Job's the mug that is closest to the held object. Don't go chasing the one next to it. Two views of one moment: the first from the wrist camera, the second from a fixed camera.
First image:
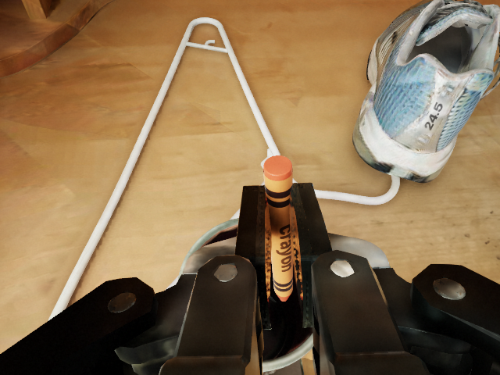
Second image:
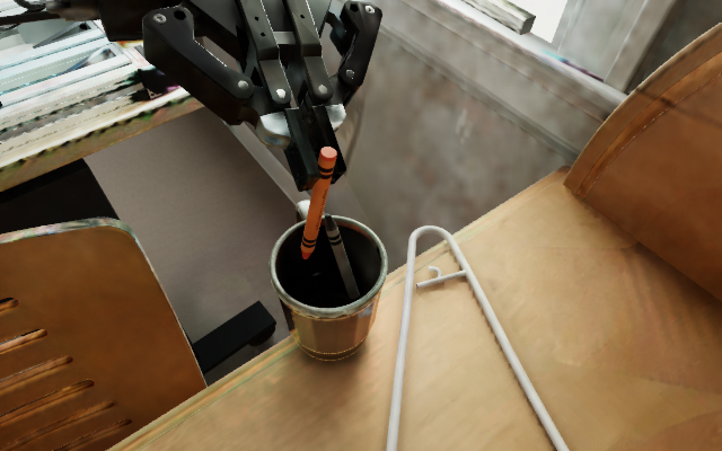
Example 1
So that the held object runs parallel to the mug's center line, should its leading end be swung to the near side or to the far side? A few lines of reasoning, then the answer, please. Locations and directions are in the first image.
Leading end at (283, 298)
50 mm back along its center line: (281, 240)
If it were straight, that would be at (304, 252)
The difference has a component of 4.0 px to the far side
At about 2.54 px/mm, that's 4.0 / 2.54 = 1.6 mm
Its upper end leans asin(1.6 / 50) = 2° that way, so its leading end points to the near side
=> Far side
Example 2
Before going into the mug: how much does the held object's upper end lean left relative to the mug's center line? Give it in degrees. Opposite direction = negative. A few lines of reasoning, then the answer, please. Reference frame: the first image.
Leading end at (283, 298)
50 mm back along its center line: (281, 240)
If it were straight, that would be at (304, 252)
The difference has a component of 25.7 px left
At about 2.88 px/mm, that's 25.7 / 2.88 = 8.9 mm
Its upper end leans asin(8.9 / 50) = 10° that way, so its leading end points right
=> 10
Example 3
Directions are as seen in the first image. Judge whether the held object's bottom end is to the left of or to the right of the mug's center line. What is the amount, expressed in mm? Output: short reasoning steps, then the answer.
Leading end at (283, 298), mug at (256, 283)
Gap along the axis ≈ 1.0 mm
Pushed straight in, it lands at (283, 299)
Its miss has a component of 30.5 px right
Scale that way ≈ 2.16 px/mm
Offset = 30.5 / 2.16 = 14.1 mm
=> Right, 14.1 mm
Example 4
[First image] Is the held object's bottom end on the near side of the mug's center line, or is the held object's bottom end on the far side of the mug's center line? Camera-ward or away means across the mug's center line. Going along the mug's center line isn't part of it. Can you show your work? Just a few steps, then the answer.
The first image: leading end at (283, 298), mug at (256, 283)
The second image: leading end at (305, 257), mug at (328, 259)
Let g be the gap along the axis, d the offset away from the first image's camera, and s the offset to the right in the first image
s ≈ 14.1 mm
In the first image it looks -3.4 mm out along the axis: 0.35 g + 0.93 d - 0.11 s = -3.4
In the second image it looks 1.9 mm out along the axis: 0.57 g - 0.82 d - 0.05 s = 1.9
Solving: g = 1.1 mm, d = -2.4 mm
=> Near side
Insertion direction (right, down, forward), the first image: [-0.07, 0.57, 0.82]
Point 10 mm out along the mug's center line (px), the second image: (328, 250)
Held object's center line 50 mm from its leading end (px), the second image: (316, 205)
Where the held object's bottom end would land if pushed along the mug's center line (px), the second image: (305, 258)
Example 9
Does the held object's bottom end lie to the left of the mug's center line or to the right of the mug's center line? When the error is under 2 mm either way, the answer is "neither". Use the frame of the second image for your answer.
Left
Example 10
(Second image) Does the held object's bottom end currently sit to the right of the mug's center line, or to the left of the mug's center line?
Left
